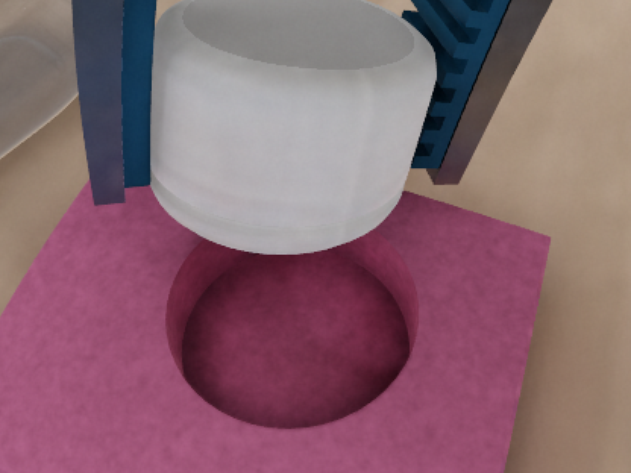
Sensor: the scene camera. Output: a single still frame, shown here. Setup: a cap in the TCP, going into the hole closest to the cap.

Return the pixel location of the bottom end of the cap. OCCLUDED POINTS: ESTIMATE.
(274, 180)
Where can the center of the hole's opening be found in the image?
(291, 305)
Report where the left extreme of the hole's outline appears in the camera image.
(165, 319)
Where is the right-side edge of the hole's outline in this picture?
(417, 292)
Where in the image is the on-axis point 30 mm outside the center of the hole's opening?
(282, 142)
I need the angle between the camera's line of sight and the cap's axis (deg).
55.6°
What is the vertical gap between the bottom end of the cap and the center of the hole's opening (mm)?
12.5 mm
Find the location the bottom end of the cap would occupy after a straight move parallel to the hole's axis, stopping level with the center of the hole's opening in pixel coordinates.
(277, 238)
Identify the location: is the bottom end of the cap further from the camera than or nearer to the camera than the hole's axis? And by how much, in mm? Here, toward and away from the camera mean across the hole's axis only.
further, 11.3 mm
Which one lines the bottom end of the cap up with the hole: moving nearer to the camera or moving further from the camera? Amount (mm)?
nearer, 11.3 mm
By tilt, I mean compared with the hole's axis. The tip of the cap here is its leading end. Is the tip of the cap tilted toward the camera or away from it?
toward
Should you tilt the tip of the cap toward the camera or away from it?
away
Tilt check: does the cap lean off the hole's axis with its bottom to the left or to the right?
left
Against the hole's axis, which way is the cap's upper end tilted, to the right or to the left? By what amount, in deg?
right, 8.6°
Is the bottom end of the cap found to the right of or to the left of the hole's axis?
left
